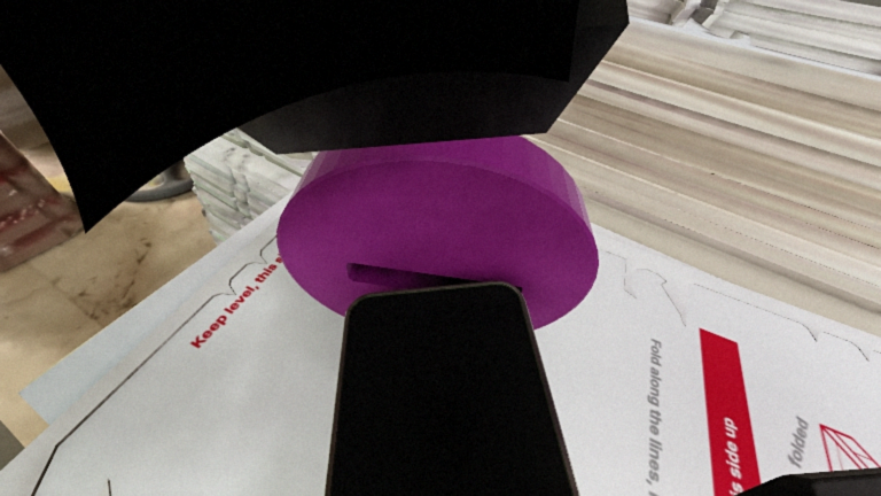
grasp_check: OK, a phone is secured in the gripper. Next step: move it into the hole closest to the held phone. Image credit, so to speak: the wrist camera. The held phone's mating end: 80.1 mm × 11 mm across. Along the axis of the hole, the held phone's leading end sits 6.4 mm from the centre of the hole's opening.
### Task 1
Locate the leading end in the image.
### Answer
x=433, y=290
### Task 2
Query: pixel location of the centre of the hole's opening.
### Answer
x=434, y=284
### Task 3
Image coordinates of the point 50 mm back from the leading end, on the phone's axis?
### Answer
x=443, y=406
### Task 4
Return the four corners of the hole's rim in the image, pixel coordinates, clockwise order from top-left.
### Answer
x=345, y=262, x=524, y=287, x=513, y=303, x=349, y=280
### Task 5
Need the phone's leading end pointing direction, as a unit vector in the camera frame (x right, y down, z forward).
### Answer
[-0.08, -0.78, 0.62]
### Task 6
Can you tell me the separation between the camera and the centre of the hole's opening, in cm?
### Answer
15.8 cm
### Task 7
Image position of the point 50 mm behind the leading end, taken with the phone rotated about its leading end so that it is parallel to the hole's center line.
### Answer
x=420, y=406
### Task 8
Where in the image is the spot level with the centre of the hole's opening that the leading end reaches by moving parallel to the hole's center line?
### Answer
x=435, y=278
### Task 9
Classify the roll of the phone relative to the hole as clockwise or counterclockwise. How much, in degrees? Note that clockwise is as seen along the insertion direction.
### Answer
Counterclockwise, 10°
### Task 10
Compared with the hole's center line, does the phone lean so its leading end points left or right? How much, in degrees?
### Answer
Left, 10°
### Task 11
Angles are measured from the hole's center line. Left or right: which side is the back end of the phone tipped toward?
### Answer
Right
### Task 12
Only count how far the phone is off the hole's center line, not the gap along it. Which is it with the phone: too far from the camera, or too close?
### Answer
Too close to the camera, 4.8 mm.
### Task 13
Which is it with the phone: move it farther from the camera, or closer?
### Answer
Move it farther from the camera, 4.8 mm.
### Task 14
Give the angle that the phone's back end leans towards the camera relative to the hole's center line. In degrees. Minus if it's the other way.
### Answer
1
